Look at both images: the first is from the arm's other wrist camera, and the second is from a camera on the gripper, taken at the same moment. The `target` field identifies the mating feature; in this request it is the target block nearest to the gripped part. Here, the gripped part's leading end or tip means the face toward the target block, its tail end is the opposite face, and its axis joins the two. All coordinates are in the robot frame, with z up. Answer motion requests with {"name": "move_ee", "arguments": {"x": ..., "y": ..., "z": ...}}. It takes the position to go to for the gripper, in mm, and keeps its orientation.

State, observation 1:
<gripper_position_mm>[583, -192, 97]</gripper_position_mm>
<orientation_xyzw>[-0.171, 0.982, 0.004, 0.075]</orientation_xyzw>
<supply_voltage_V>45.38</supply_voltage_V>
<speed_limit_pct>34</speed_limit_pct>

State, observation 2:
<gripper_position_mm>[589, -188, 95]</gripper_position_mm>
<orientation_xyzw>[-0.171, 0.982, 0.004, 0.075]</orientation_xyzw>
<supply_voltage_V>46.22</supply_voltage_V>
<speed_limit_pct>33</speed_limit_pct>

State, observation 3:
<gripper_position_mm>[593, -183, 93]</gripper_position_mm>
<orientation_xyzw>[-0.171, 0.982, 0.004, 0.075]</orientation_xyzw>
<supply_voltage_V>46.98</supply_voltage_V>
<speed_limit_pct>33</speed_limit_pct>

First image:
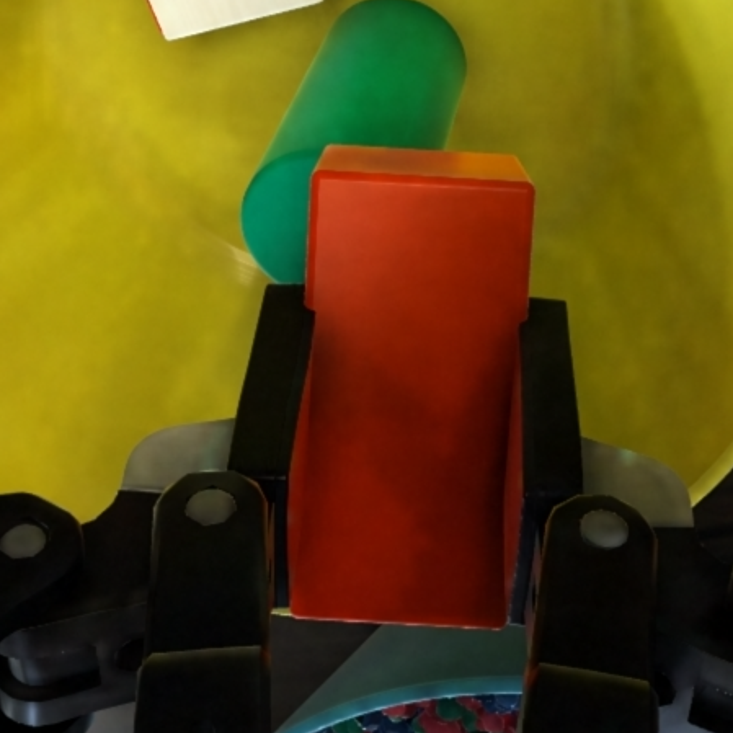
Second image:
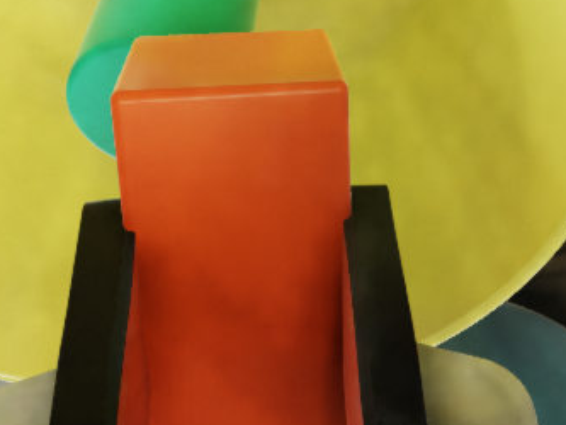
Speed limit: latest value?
33%
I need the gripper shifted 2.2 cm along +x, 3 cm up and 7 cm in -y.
{"name": "move_ee", "arguments": {"x": 615, "y": -253, "z": 123}}
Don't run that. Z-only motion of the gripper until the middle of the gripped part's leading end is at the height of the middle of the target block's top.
{"name": "move_ee", "arguments": {"x": 593, "y": -183, "z": 80}}
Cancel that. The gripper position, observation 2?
[589, -188, 95]
